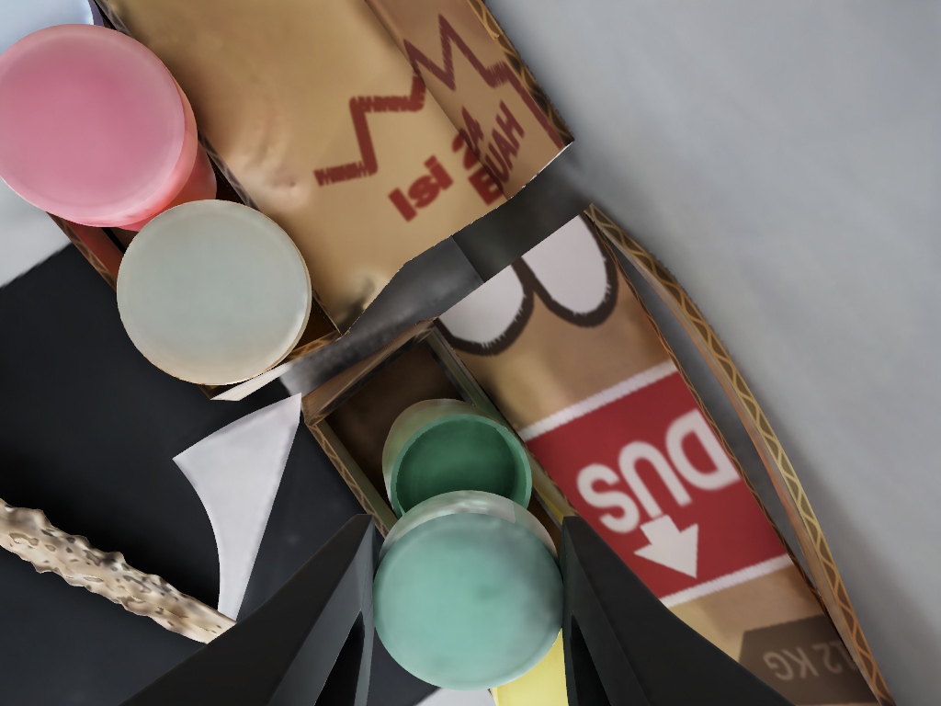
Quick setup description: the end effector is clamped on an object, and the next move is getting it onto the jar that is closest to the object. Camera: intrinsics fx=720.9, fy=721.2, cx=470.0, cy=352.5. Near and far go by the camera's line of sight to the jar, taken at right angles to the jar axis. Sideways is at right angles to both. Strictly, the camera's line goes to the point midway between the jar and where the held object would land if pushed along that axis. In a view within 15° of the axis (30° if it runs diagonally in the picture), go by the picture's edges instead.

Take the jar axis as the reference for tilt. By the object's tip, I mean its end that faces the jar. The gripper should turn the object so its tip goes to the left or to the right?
So the tip goes to the left.
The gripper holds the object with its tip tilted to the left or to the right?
The tip is tilted to the right.
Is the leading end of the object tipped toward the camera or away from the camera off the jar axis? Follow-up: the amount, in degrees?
3.5° toward
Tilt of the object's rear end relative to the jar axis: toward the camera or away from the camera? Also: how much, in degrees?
3.5° away
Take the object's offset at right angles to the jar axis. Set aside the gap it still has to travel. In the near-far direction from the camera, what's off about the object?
It's too far from the camera.
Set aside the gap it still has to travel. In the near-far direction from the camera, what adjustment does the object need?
Move it nearer the camera.
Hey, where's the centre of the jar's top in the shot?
(462, 485)
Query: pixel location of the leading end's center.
(468, 576)
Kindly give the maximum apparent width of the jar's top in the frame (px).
145
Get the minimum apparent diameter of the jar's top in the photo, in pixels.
139
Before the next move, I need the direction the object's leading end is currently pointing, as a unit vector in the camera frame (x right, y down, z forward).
[0.00, -0.19, 0.98]
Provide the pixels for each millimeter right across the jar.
5.7
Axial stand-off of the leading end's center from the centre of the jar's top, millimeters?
Hard to tell from nearly end-on: probably 4 to 18 mm. A look from the side would settle it.
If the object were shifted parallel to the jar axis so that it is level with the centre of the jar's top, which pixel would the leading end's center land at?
(461, 562)
